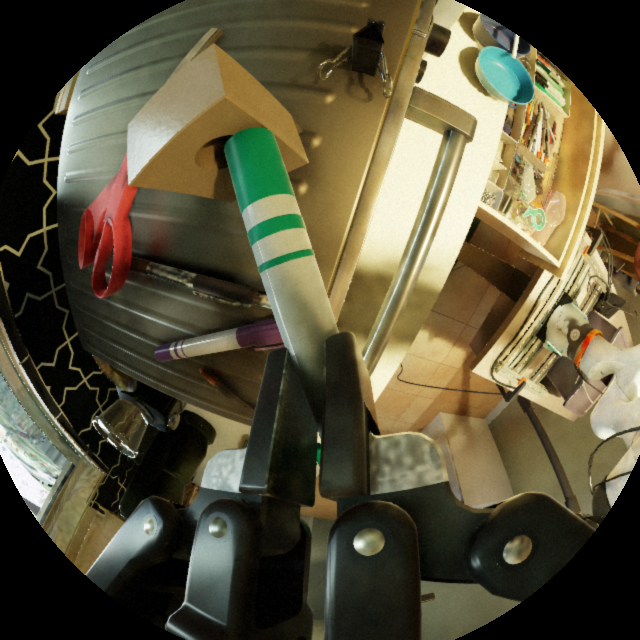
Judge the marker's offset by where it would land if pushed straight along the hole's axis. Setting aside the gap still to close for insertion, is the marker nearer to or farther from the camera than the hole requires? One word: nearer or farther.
nearer

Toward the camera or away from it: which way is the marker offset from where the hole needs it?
Toward

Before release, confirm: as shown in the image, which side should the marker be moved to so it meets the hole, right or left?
Left
